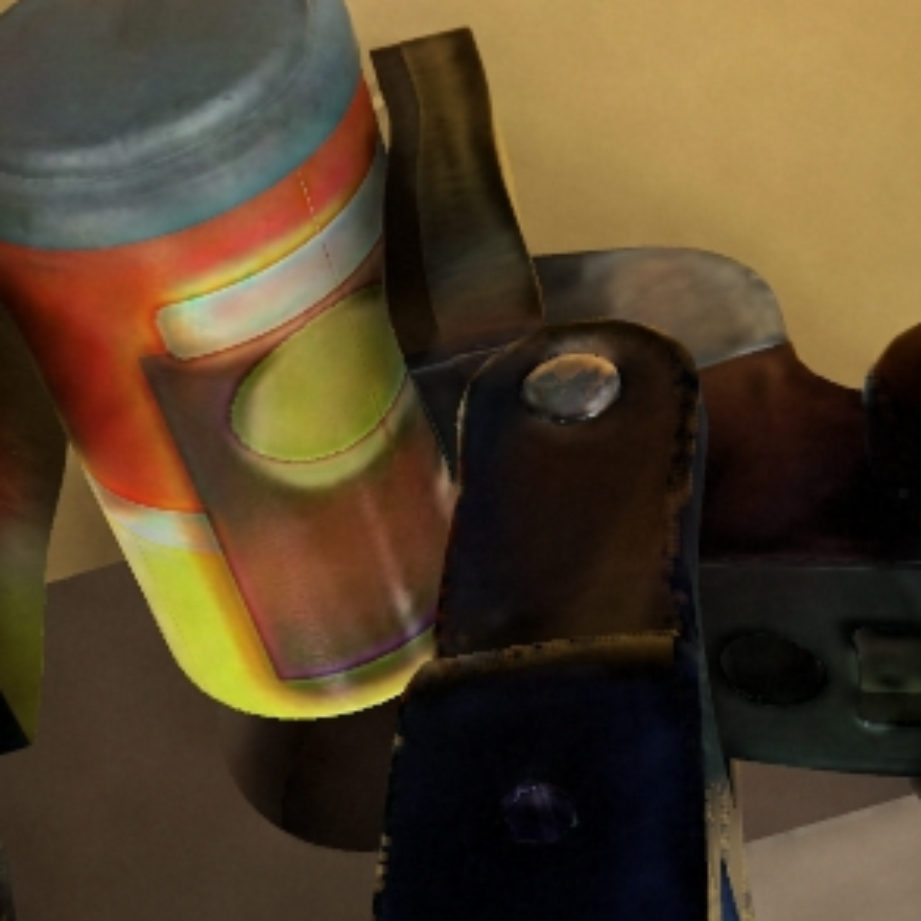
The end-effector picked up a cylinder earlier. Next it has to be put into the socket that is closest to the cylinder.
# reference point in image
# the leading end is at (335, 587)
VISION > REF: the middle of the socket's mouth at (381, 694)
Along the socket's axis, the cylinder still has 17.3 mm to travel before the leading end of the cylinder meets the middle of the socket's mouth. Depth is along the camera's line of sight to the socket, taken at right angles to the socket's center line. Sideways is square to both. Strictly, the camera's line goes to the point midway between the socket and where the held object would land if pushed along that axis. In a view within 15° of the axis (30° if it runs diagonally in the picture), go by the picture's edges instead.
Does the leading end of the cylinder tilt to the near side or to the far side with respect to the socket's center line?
near side

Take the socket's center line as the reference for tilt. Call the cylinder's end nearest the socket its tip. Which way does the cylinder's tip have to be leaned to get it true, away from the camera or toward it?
Away

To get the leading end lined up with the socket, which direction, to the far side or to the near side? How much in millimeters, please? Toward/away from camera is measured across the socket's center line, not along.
0.4 mm to the near side
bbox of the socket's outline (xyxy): [217, 550, 549, 851]
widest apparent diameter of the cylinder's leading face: 347 px
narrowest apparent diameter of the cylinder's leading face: 245 px
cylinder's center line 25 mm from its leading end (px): (244, 351)
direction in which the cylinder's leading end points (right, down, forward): [0.23, 0.69, 0.69]
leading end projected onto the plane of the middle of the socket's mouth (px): (382, 689)
